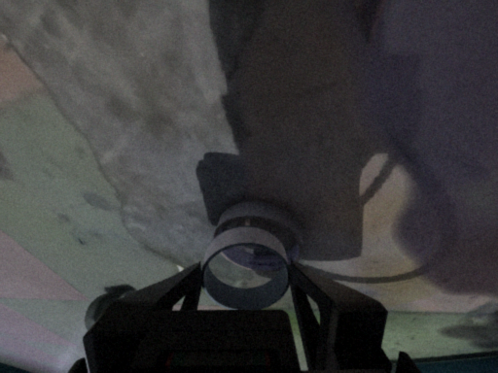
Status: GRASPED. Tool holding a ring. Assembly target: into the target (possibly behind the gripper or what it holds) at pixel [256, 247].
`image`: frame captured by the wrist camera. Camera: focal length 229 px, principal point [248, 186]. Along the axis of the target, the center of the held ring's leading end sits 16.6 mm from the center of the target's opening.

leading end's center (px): [245, 259]
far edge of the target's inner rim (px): [252, 269]
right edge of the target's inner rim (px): [298, 256]
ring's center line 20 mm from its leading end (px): [246, 280]
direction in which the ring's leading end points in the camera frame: [-0.03, -0.39, 0.92]
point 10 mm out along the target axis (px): [255, 257]
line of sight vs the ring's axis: 41°
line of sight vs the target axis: 55°
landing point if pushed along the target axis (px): [249, 241]
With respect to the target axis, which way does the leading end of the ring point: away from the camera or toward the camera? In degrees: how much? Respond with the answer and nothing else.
away, 18°
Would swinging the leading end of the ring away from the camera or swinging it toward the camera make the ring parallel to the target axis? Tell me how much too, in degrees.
toward, 18°
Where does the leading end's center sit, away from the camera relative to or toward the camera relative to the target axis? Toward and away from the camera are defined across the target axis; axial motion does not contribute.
toward
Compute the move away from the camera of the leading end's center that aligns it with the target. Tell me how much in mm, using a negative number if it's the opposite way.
+5.2
